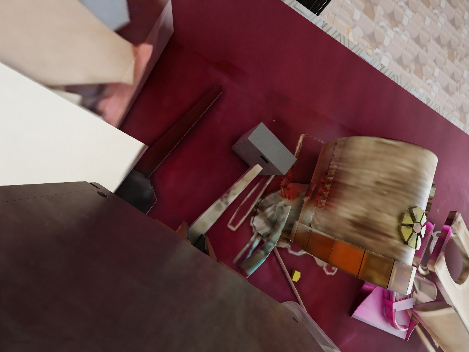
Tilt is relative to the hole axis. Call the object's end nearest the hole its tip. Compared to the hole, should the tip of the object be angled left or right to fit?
Left.
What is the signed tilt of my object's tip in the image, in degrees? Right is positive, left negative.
4.1°
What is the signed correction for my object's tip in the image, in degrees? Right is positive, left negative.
-4.1°
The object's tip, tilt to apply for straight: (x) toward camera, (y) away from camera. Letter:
y
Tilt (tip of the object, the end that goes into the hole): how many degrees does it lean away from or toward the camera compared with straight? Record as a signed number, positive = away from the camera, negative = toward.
-14.5°
